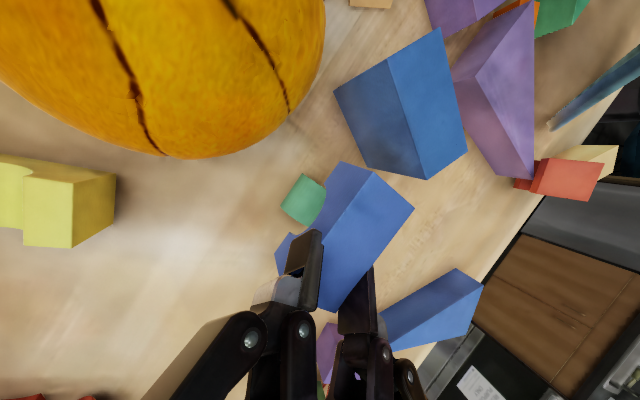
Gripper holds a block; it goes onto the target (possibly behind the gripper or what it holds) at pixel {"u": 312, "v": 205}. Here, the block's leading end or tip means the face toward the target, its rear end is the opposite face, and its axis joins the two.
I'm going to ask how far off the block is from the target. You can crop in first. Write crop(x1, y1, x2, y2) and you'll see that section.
crop(270, 140, 430, 300)
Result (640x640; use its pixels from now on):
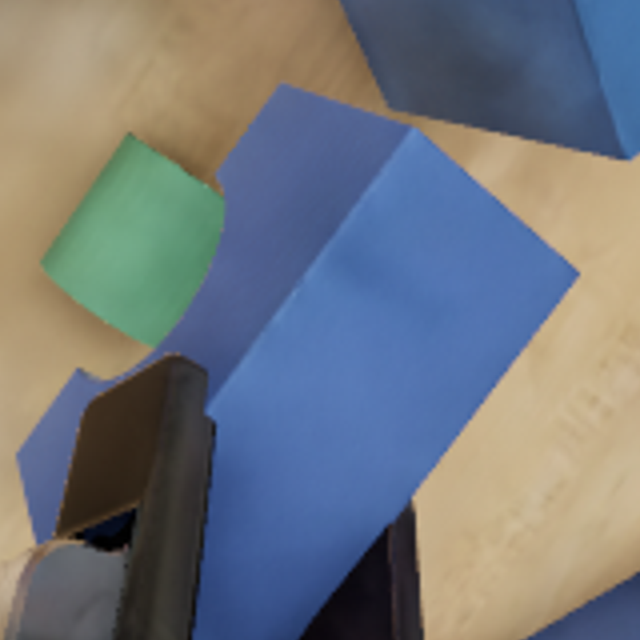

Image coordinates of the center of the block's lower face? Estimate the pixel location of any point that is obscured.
(226, 321)

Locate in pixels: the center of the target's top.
(170, 263)

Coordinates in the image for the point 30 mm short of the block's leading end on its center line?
(303, 409)

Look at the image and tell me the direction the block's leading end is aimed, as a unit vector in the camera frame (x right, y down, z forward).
[-0.33, -0.31, 0.89]

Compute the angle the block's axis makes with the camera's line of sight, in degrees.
32 degrees

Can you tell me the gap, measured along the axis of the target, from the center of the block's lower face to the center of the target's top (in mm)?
34 mm

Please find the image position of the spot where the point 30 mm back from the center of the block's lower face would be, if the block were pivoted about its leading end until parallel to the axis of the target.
(300, 398)

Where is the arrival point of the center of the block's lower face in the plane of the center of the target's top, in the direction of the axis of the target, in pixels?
(170, 264)

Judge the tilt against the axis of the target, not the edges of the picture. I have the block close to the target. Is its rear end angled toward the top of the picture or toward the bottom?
Bottom

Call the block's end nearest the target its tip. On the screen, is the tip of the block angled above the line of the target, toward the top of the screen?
Yes

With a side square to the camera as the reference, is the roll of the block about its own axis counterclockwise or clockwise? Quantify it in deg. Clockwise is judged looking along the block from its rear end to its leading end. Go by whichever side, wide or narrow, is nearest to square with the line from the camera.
counterclockwise, 15 degrees

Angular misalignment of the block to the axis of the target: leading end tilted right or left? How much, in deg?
left, 1 degree

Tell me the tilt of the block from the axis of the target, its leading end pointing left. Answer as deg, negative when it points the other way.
1
